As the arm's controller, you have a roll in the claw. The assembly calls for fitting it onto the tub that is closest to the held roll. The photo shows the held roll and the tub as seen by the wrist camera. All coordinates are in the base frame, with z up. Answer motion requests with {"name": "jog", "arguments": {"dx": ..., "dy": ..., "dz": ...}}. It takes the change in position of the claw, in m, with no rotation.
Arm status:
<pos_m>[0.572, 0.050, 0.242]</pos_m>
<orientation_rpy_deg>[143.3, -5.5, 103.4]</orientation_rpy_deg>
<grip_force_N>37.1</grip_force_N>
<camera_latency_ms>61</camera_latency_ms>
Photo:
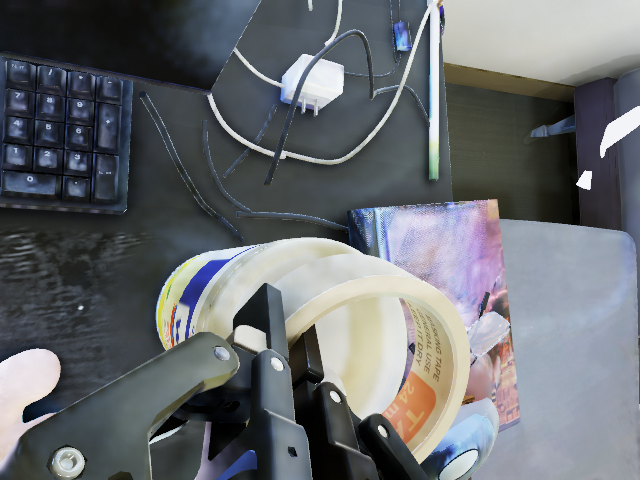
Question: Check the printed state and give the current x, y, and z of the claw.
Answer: [0.572, 0.050, 0.242]
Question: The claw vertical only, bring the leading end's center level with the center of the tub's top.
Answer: {"name": "jog", "arguments": {"dx": 0.000, "dy": 0.000, "dz": -0.021}}
